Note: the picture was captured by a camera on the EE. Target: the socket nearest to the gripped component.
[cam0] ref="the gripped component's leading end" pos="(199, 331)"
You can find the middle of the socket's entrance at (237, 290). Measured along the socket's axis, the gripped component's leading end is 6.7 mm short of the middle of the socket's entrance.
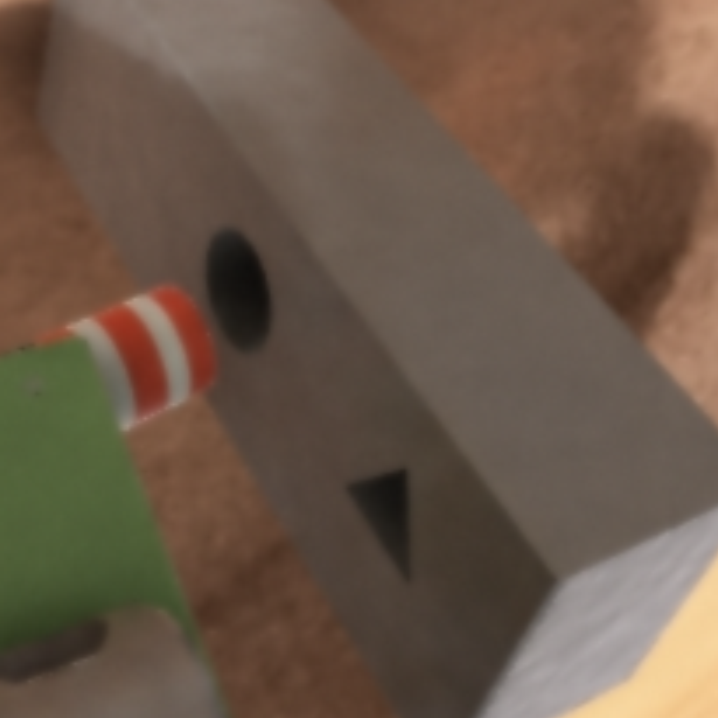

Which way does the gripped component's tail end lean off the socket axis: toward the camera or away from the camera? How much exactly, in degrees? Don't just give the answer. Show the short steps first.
If it were straight, the gripped component would be seen about 64° from end-on
It's seen about 68° from end-on
Its tail end leans 68 - 64 = 4° away from the camera, so its leading end points toward the camera
Answer: Away, 4°
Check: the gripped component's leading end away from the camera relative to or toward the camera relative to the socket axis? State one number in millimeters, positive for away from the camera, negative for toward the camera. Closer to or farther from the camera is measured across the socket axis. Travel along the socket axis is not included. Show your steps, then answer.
Leading end at (199, 331), socket at (237, 290)
Gap along the axis ≈ 6.7 mm
Pushed straight in, it lands at (260, 315)
Its miss has a component of 16.7 px toward the camera
Scale that way ≈ 4.87 px/mm
Offset = 16.7 / 4.87 = 3.4 mm
Answer: -3.4
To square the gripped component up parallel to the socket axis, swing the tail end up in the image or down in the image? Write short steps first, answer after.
Leading end at (199, 331)
10 mm back along its center line: (103, 374)
If it were straight, that would be at (101, 357)
The difference has a component of 17.0 px down in the image
At about 11.33 px/mm, that's 17.0 / 11.33 = 1.5 mm
Its tail end leans asin(1.5 / 10) = 9° that way, so its leading end points up in the image
Answer: Up
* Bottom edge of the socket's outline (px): (252, 354)
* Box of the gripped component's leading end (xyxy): [171, 280, 228, 382]
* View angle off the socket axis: 62°
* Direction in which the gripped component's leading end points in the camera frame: [0.81, -0.28, 0.52]
